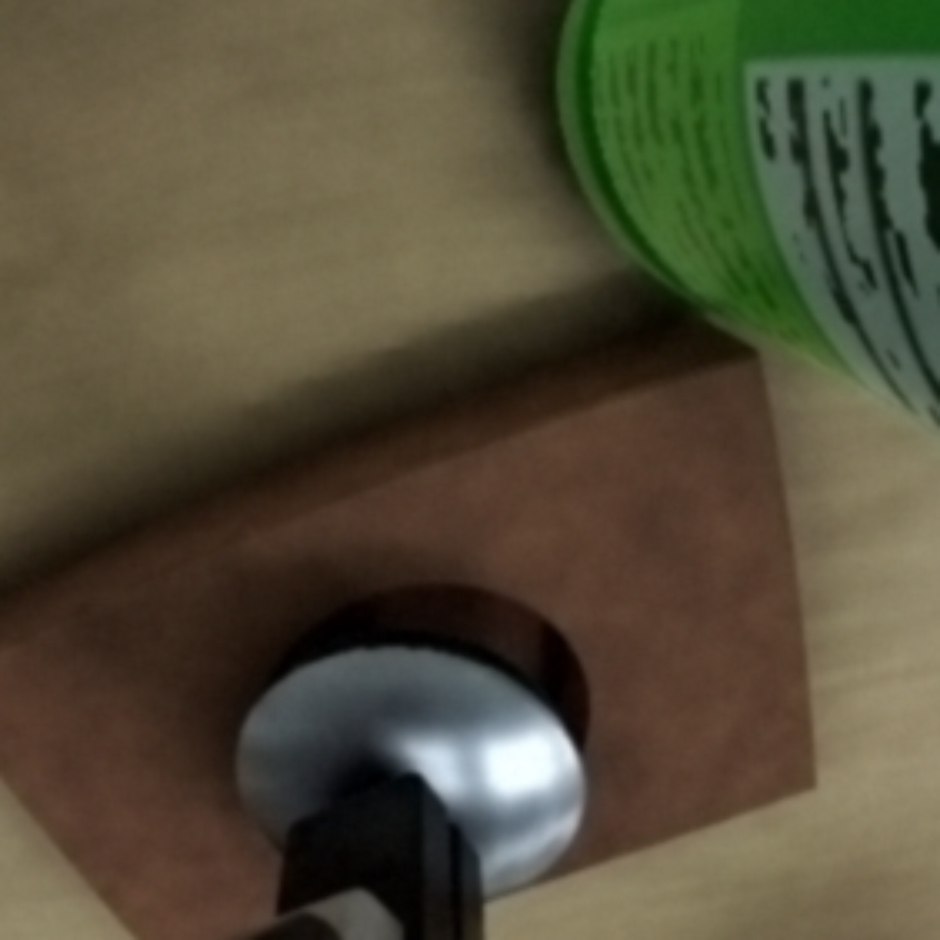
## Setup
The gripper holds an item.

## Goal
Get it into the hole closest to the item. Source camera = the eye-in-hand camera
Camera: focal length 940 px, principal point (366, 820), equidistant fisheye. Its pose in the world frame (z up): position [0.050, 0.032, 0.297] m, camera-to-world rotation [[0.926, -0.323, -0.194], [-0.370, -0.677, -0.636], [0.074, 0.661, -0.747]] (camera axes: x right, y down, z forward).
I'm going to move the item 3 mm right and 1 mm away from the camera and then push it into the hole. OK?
Not yet. Tilt the item's rear end 14° right and 2° toward the camera, pivoting on its leading end. Then make that move, and guide it straight in.
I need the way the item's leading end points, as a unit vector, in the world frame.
[0.24, -0.01, -0.97]
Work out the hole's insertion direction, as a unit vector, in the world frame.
[0.00, 0.00, -1.00]
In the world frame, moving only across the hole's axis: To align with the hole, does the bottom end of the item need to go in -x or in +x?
+x
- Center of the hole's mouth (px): (426, 733)
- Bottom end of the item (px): (414, 755)
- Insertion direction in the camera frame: [-0.07, -0.66, 0.75]
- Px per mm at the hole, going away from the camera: 5.1
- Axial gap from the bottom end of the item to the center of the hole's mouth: 6 mm
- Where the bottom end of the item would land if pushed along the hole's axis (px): (410, 731)
